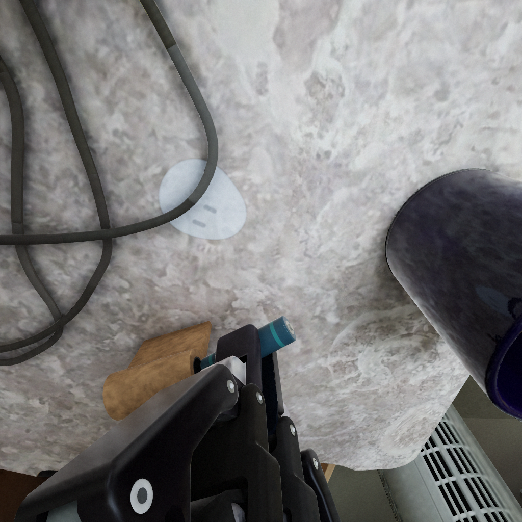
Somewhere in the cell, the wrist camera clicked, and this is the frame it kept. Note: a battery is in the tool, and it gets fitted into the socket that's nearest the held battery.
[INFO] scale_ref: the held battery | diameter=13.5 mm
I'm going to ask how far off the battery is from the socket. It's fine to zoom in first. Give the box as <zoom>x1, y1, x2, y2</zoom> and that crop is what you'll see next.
<zoom>160, 270, 320, 430</zoom>
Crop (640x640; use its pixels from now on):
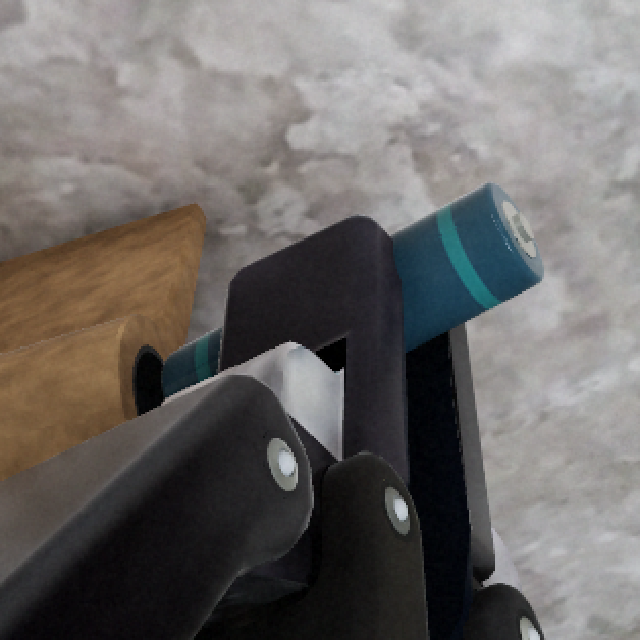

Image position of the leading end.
(189, 403)

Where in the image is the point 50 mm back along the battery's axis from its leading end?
(523, 226)

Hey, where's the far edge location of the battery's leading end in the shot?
(212, 395)

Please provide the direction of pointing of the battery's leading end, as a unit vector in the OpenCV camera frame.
[-0.84, 0.50, 0.20]

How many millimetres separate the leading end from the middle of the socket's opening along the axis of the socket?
5.1 mm

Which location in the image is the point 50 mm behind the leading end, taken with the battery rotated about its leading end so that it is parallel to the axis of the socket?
(560, 295)

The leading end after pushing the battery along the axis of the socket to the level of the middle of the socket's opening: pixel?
(152, 414)

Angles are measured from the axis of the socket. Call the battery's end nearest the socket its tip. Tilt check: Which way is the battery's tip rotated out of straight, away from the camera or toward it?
The tip is rotated 10° away from the camera.

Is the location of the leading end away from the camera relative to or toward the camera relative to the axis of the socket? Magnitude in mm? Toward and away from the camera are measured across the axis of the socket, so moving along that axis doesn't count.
toward, 2.7 mm

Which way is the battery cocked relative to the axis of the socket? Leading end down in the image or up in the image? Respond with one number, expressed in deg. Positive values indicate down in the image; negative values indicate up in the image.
+10

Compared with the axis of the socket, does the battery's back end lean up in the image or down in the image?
up
